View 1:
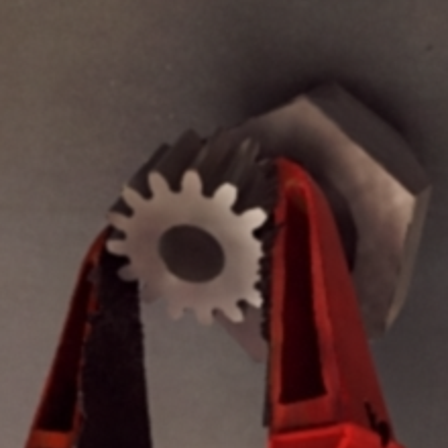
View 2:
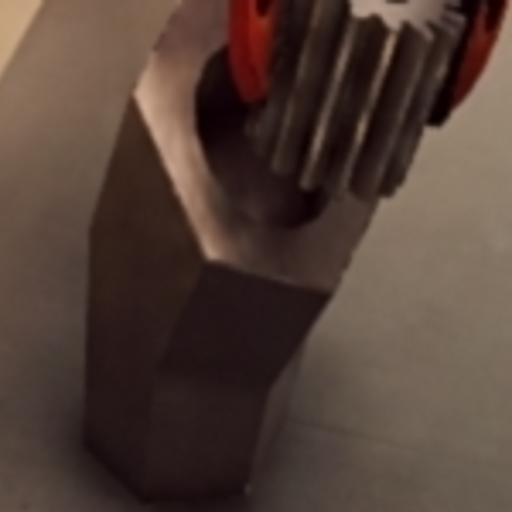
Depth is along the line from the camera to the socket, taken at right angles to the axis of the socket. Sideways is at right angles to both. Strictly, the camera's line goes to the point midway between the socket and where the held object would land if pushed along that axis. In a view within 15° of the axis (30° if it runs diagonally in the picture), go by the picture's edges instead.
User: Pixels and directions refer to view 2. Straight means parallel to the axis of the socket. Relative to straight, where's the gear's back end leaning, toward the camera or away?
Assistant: It's leaning away from the camera.
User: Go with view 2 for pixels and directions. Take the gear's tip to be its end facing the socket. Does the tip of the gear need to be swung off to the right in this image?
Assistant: No.
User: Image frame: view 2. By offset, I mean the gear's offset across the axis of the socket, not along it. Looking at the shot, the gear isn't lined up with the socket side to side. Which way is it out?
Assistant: Right
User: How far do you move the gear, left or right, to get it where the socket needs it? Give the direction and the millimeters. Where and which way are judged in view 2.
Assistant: 14.4 mm left
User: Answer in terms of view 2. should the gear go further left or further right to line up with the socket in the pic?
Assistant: further left
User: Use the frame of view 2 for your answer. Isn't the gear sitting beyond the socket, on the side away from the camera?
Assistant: No
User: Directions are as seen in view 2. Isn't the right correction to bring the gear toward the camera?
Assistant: No
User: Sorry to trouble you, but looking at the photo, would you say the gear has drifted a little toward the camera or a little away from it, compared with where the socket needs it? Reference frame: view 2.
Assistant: toward
